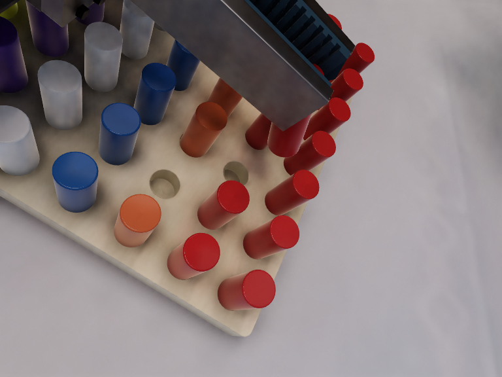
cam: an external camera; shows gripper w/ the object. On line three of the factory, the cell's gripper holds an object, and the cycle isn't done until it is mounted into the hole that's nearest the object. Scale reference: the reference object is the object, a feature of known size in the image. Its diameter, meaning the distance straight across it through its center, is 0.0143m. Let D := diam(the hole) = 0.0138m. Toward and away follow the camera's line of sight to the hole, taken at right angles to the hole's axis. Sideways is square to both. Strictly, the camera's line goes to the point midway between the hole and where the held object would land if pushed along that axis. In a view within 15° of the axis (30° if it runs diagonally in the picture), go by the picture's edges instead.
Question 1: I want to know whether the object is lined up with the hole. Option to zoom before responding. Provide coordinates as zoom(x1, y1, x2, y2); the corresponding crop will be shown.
zoom(190, 100, 320, 230)
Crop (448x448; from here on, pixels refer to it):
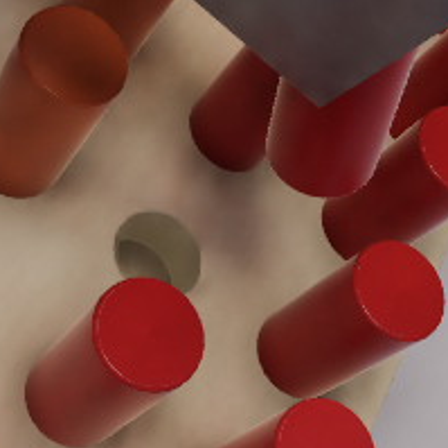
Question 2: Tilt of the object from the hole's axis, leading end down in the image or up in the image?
down
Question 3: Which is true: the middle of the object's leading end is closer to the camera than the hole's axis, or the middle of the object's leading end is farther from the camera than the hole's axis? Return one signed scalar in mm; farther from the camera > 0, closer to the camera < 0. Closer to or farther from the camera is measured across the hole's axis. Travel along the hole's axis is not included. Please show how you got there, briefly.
Leading end at (320, 154), hole at (159, 254)
Gap along the axis ≈ 34.4 mm
Pushed straight in, it lands at (211, 252)
Its miss has a component of 39.6 px farther from the camera
Scale that way ≈ 5.63 px/mm
Offset = 39.6 / 5.63 = 7.0 mm
Final answer: 7.0
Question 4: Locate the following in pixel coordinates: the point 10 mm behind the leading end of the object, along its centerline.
(335, 103)
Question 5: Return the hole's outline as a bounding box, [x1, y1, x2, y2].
[115, 210, 201, 298]
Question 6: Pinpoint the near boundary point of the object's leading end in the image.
(287, 188)
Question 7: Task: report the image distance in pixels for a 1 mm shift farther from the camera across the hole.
5.7
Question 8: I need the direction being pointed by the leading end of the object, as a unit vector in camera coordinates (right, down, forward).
[-0.10, 0.50, 0.86]
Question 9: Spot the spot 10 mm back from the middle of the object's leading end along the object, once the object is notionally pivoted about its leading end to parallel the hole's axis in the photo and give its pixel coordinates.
(360, 118)
